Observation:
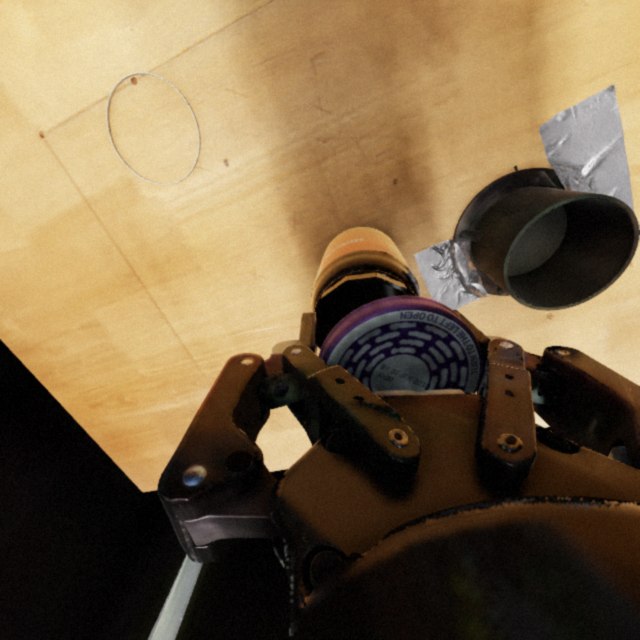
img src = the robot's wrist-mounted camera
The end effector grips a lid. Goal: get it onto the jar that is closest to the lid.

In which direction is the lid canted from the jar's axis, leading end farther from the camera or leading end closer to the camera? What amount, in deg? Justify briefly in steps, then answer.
Leading end at (395, 369)
10 mm back along its center line: (401, 383)
If it were straight, that would be at (398, 384)
The difference has a component of 0.3 px closer to the camera
At about 2.01 px/mm, that's 0.3 / 2.01 = 0.1 mm
Its rear end leans asin(0.1 / 10) = 1° that way, so its leading end points farther from the camera
So: 1° farther
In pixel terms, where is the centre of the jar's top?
(366, 328)
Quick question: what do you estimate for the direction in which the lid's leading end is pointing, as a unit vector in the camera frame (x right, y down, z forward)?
[-0.01, -0.41, 0.91]
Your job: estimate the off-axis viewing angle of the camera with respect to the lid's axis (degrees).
37
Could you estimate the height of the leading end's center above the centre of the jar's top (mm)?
38.8
